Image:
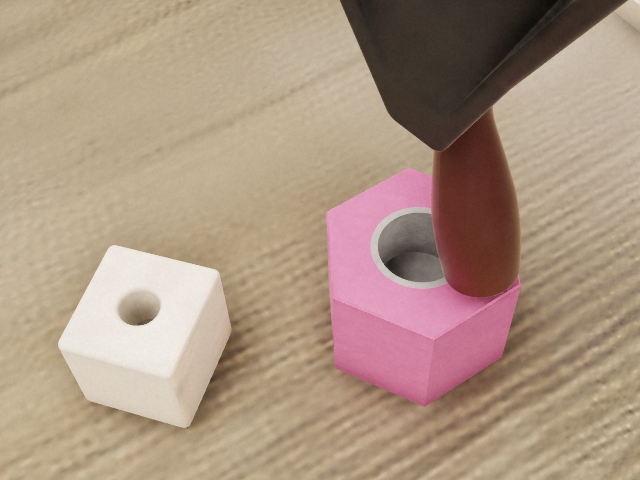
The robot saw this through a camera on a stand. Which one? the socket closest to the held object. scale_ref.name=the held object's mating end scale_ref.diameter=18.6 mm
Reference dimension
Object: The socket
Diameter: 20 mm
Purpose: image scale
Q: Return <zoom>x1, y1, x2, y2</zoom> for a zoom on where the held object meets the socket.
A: <zoom>280, 50, 640, 410</zoom>
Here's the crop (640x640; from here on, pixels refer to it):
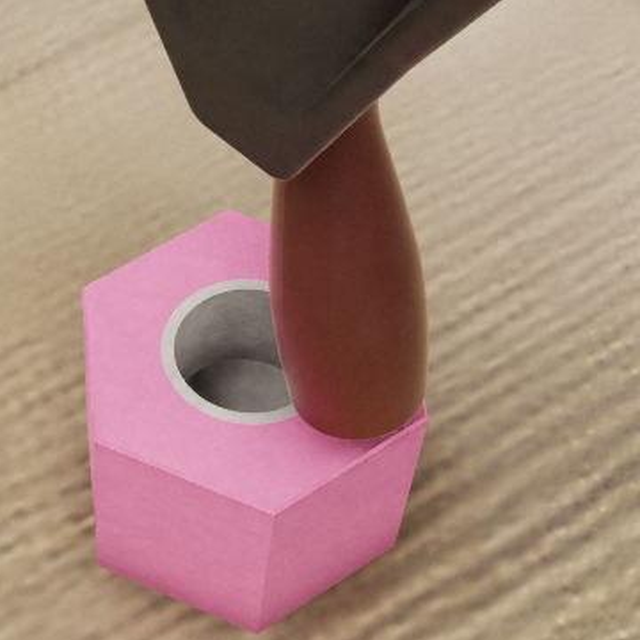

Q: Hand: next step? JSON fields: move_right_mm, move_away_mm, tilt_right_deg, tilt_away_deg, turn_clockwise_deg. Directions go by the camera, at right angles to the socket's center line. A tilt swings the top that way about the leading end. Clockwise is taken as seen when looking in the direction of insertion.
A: {"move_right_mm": -14.4, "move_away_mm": 4.8, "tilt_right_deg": 10, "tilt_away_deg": -3, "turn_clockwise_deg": 0}

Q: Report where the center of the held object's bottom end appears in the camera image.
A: (357, 389)

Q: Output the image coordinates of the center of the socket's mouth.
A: (249, 349)

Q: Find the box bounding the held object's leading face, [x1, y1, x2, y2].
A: [289, 337, 427, 444]

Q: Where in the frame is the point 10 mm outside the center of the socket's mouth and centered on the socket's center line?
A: (254, 303)

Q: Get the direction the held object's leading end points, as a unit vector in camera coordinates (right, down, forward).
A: [0.18, 0.65, 0.74]

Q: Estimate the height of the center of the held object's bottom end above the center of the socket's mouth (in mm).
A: 1 mm

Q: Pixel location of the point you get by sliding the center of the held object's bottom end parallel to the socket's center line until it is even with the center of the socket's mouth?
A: (356, 395)

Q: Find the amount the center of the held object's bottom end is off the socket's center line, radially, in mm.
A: 15 mm
